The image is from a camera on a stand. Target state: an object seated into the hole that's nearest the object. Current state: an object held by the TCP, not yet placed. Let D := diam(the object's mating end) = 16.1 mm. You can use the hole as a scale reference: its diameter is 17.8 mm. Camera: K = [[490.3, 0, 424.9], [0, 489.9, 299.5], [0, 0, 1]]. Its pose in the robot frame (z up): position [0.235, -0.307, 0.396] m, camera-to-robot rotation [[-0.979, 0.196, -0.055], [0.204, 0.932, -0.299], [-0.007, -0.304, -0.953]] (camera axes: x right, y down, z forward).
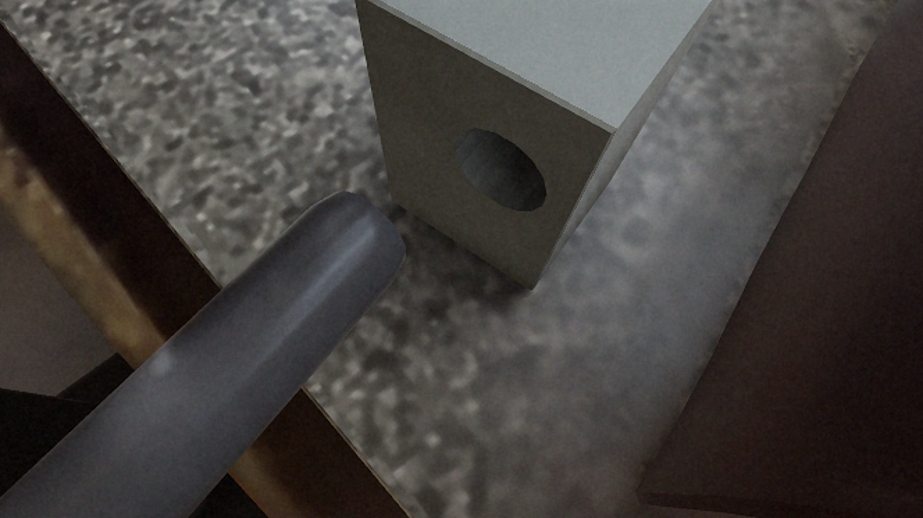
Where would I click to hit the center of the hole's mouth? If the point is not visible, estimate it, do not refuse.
(498, 172)

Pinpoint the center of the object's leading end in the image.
(369, 227)

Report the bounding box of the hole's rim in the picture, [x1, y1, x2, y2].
[454, 128, 545, 211]

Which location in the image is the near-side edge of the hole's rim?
(522, 149)

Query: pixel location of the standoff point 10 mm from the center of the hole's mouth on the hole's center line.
(463, 217)

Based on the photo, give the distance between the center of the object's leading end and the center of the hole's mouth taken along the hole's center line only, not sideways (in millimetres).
21.5 mm

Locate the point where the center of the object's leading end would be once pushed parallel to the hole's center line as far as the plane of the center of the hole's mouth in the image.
(453, 129)

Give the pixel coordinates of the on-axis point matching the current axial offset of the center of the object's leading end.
(420, 271)

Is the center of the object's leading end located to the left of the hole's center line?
yes

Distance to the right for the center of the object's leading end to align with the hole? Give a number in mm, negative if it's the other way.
10.1

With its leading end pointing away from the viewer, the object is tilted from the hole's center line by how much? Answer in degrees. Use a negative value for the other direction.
7.5

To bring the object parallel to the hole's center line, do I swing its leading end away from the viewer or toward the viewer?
toward

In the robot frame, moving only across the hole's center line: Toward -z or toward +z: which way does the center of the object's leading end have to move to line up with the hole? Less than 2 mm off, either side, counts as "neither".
-z

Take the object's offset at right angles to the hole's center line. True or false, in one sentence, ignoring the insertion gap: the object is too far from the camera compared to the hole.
False, it is not too far from the camera.

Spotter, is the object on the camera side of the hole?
Yes

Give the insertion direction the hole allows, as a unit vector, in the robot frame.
[-0.75, -0.67, 0.00]

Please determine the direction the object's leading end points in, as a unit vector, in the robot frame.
[-0.74, -0.66, -0.14]

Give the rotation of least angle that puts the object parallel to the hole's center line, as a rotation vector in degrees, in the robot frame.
[-5, 6, 0]

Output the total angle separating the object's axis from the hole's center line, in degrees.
8.0°
